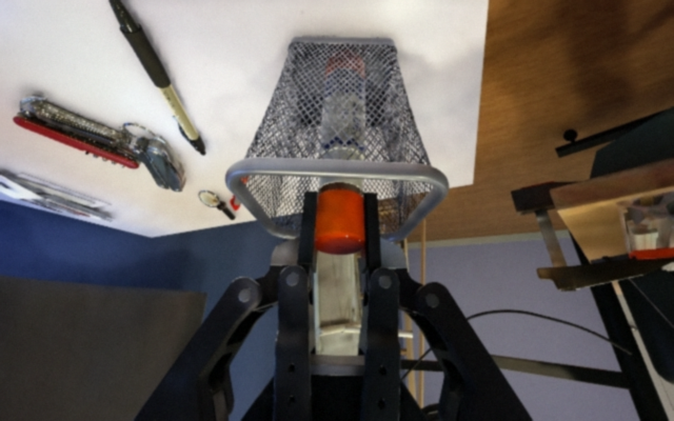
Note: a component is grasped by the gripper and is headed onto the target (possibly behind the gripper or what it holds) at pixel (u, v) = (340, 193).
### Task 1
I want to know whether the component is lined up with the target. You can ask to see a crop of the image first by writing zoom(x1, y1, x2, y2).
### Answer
zoom(290, 160, 400, 270)
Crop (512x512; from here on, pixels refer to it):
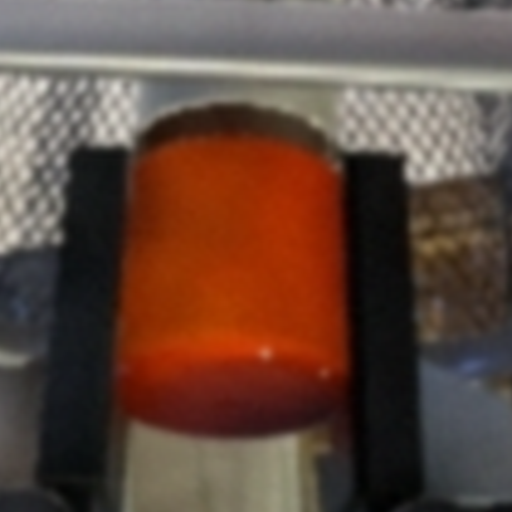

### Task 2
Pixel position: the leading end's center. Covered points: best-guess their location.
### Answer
[233, 201]

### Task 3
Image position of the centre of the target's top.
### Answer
[235, 153]

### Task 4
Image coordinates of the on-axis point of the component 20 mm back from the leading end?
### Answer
[229, 361]

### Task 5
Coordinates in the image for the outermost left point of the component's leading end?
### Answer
[116, 197]

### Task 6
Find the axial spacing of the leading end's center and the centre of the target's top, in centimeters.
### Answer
0.40 cm

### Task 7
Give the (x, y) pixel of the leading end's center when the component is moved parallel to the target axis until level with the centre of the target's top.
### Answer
[234, 169]

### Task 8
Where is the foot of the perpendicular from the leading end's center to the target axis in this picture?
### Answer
[234, 185]

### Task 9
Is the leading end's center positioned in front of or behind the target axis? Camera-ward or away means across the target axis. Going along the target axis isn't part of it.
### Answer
behind

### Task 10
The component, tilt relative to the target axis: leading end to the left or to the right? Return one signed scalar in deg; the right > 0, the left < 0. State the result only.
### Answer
-1

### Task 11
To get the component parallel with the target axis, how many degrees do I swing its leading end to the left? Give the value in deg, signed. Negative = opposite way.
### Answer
-1

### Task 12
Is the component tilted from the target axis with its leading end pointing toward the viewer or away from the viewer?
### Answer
away

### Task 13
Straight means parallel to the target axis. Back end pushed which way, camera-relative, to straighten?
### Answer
Away from the camera.
